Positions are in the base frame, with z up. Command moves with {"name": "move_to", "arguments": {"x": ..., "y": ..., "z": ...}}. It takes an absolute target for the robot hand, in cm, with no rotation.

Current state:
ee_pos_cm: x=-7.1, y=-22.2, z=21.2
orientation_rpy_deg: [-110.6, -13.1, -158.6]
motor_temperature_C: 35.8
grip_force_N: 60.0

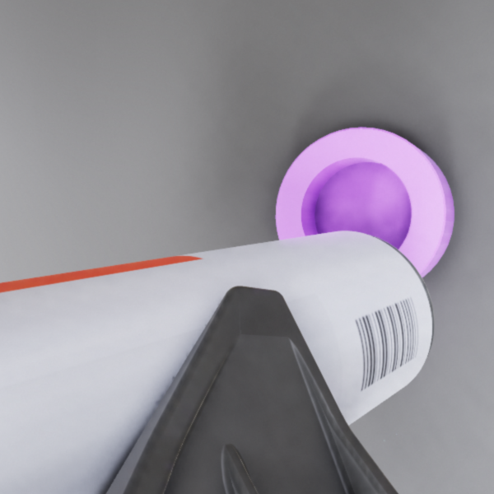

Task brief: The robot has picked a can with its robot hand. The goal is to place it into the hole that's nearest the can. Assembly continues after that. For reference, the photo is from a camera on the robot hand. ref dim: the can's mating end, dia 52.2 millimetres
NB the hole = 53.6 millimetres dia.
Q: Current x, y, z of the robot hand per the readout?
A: x=-7.1, y=-22.2, z=21.2
